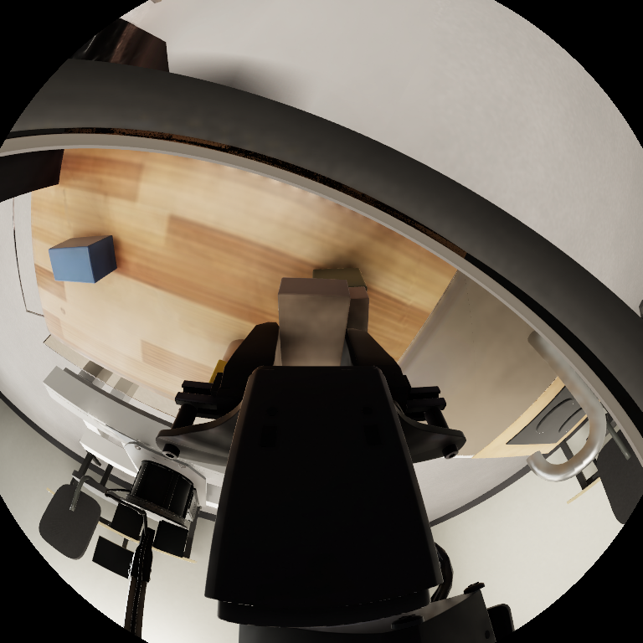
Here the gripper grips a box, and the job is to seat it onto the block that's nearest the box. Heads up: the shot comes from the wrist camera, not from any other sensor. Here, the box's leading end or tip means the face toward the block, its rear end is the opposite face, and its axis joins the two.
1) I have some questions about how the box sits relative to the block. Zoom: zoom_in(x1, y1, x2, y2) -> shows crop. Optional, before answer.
zoom_in(190, 210, 390, 410)
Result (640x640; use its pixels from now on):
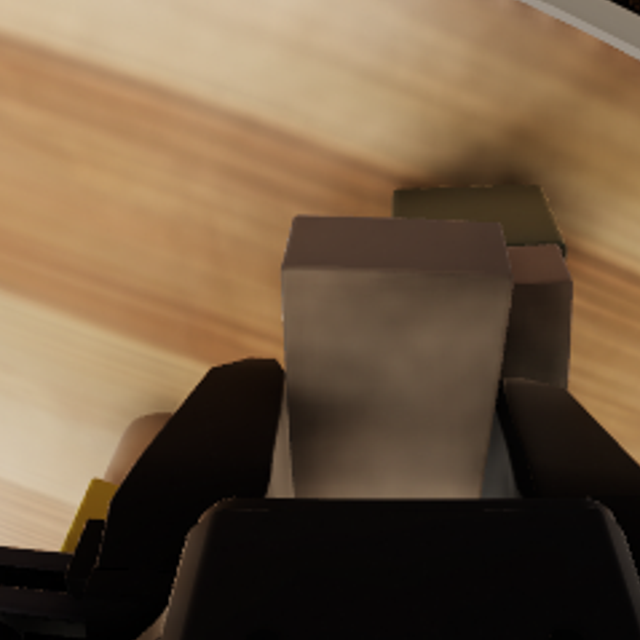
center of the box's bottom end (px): (389, 387)
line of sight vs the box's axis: 39 degrees
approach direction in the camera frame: [-0.01, -0.53, 0.85]
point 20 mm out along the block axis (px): (491, 446)
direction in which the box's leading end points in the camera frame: [-0.03, -0.59, 0.80]
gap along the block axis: 4 mm
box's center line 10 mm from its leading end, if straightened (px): (388, 426)
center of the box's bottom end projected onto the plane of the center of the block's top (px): (389, 375)
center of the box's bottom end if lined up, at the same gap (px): (482, 380)

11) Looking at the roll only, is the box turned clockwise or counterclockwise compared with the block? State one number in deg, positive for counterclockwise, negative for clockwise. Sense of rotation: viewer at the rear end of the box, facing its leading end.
-6

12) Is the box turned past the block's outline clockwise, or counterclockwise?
clockwise

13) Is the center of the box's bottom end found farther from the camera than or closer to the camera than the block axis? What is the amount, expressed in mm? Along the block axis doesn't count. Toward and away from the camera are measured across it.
0 mm

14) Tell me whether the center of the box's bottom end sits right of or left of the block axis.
left

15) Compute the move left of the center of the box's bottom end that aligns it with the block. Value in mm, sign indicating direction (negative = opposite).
-15

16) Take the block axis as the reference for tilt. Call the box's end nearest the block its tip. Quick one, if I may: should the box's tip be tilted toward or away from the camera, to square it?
Away

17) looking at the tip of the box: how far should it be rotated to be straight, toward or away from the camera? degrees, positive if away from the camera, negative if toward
+5°

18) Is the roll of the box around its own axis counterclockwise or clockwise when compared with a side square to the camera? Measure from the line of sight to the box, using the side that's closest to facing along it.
clockwise
